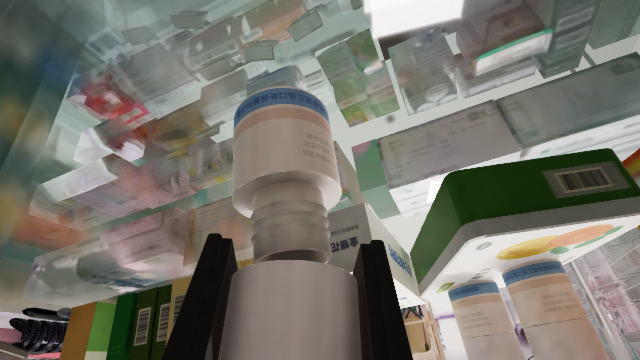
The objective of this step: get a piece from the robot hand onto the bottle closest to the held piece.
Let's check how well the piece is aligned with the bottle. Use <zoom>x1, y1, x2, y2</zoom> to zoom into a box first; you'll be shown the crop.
<zoom>170, 170, 360, 360</zoom>
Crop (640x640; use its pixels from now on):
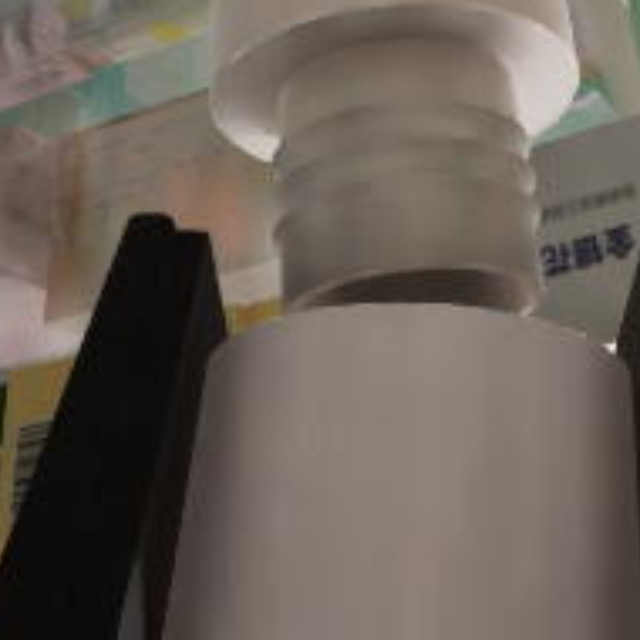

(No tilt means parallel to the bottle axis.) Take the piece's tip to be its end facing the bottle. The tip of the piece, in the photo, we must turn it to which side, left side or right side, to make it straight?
left

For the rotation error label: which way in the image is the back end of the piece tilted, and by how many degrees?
Left, 8°

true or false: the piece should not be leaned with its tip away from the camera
true

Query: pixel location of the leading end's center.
(421, 381)

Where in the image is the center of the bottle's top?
(414, 310)

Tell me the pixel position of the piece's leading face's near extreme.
(417, 301)

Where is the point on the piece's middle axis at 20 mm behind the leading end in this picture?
(408, 612)

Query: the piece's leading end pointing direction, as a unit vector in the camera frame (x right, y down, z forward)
[0.01, -0.82, 0.58]

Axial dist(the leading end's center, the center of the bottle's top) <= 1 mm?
No

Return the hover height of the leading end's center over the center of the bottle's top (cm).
0.7 cm

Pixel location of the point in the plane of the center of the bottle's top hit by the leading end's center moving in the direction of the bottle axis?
(415, 310)
